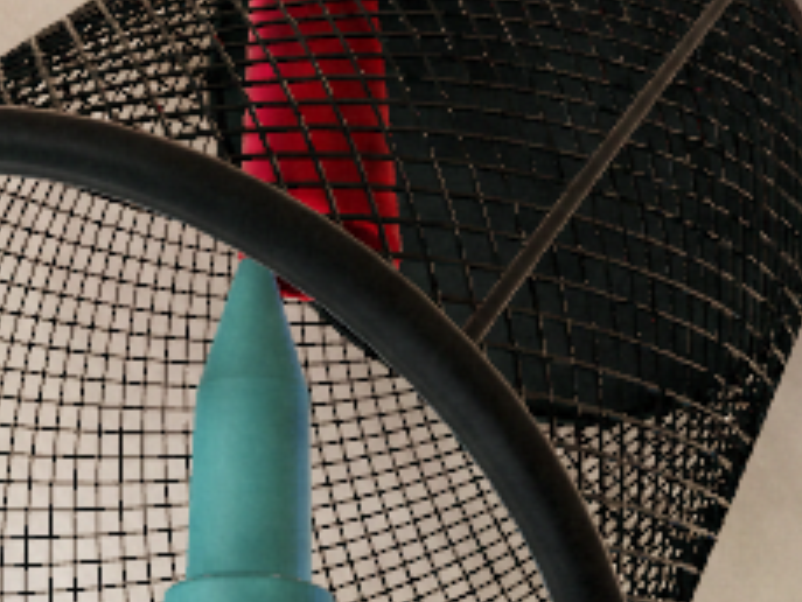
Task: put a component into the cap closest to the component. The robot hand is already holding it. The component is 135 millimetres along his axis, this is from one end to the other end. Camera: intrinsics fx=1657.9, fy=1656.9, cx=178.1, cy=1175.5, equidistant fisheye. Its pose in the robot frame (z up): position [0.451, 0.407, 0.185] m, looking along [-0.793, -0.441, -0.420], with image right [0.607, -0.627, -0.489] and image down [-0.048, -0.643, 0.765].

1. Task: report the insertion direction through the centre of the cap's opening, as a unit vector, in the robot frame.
[0.00, 0.60, -0.80]
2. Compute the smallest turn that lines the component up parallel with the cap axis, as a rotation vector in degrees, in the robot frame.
[-6, 7, 5]
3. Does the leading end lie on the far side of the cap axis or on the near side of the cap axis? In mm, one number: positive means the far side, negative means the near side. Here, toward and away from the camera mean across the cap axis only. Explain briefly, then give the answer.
Leading end at (254, 260), cap at (319, 260)
Gap along the axis ≈ 3.5 mm
Pushed straight in, it lands at (254, 232)
Its miss has a component of 27.1 px to the near side
Scale that way ≈ 5.65 px/mm
Offset = 27.1 / 5.65 = 4.8 mm
Answer: -4.8
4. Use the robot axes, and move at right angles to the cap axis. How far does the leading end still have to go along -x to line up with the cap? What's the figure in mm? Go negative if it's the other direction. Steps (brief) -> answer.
Move right ≈ 6.5 mm, along [0.66, -0.61, -0.45]
Move to the far side ≈ 4.8 mm, along [-0.75, -0.53, -0.39]
x: 6.5 × 0.66 + 4.8 × -0.75 = 0.7 mm
Answer: -0.7
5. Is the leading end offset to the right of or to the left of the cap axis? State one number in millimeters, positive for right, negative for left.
-6.5
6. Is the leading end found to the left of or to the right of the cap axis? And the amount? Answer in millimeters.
left, 6.5 mm
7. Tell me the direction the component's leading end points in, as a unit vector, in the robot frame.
[0.15, 0.67, -0.73]
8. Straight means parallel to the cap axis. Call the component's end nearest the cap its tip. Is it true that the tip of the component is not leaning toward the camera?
No
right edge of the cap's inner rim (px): (389, 261)
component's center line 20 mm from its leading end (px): (251, 444)
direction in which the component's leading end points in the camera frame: [0.02, -0.99, -0.11]
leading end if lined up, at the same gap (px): (320, 287)
